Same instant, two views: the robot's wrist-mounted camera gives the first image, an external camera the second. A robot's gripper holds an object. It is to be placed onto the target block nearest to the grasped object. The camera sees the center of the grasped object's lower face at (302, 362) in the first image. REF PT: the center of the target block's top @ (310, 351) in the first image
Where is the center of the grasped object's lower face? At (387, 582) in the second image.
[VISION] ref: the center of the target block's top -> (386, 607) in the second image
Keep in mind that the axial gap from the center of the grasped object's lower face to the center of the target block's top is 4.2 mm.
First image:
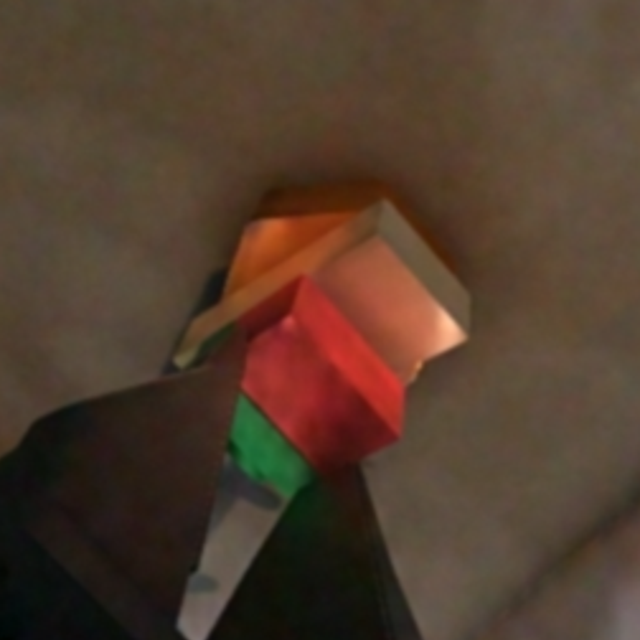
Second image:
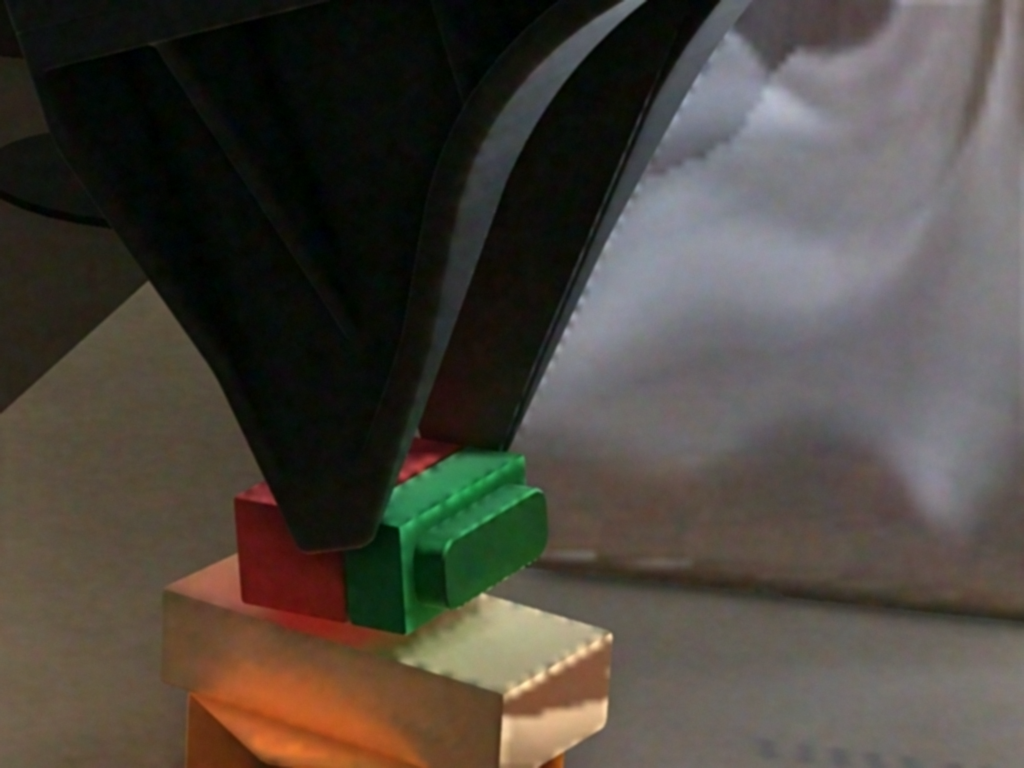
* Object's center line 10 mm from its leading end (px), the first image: (293, 393)
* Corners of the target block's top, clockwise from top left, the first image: (168, 360), (377, 232), (472, 340), (256, 446)
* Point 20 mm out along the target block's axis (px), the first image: (290, 420)
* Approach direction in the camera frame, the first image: [0.24, -0.50, 0.83]
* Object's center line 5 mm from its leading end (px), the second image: (384, 548)
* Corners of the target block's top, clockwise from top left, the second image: (157, 585), (279, 529), (617, 629), (504, 693)
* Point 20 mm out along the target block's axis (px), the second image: (393, 473)
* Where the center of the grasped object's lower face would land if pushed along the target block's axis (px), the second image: (385, 610)
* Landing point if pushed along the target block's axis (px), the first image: (306, 349)
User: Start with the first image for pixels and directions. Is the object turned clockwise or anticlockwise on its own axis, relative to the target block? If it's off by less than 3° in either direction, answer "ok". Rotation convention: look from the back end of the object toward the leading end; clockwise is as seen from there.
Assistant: ok
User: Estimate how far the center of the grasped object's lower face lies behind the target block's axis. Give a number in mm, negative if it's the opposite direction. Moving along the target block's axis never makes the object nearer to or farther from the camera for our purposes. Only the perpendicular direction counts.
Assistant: -0.1
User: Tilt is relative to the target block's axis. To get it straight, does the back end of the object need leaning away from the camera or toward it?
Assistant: Away from the camera
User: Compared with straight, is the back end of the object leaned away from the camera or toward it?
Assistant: Toward the camera
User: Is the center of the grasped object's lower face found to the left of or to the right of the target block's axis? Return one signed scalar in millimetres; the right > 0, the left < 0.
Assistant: -0.9
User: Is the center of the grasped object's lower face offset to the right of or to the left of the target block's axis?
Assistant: Left
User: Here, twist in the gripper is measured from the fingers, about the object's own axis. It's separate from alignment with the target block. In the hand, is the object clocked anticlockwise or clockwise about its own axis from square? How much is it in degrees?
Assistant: 0°
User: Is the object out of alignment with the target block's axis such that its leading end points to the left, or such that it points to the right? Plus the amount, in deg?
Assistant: 1° left
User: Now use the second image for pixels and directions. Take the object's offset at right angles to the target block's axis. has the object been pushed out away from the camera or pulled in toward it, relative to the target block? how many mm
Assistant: pulled in toward the camera, 0.9 mm
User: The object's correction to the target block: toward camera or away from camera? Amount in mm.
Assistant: Away from camera, 0.9 mm.
